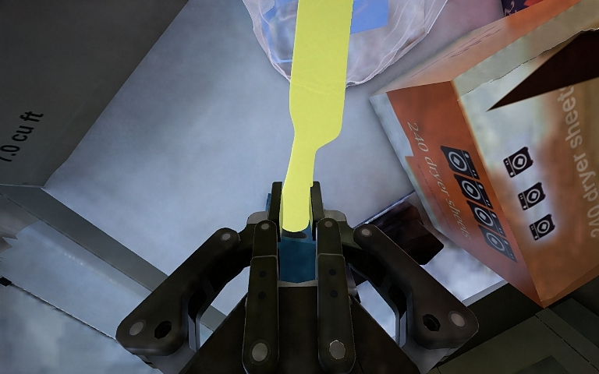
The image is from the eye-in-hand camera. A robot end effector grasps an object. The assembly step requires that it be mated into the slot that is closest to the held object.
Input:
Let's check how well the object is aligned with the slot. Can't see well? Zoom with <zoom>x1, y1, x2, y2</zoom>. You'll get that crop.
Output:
<zoom>230, 150, 350, 270</zoom>
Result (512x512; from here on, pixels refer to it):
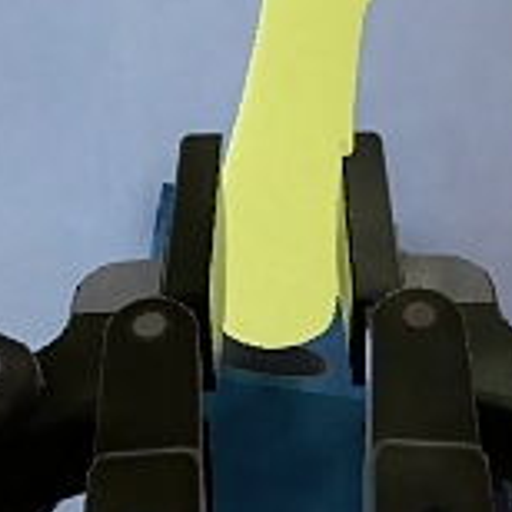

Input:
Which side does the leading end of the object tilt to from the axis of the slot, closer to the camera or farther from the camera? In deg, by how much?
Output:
28° farther

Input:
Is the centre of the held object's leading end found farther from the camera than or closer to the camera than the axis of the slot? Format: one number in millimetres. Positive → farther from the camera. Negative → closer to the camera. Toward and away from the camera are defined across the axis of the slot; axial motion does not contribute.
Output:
1.8

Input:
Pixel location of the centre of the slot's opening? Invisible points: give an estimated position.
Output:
(255, 354)

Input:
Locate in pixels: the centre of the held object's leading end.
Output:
(268, 342)

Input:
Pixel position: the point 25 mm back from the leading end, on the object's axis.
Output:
(281, 269)

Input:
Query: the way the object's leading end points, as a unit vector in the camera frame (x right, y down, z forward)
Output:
[-0.11, 0.67, 0.74]

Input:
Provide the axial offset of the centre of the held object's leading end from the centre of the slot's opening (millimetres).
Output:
2.3

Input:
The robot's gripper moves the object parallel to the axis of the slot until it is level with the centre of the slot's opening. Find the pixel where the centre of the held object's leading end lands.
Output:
(266, 352)
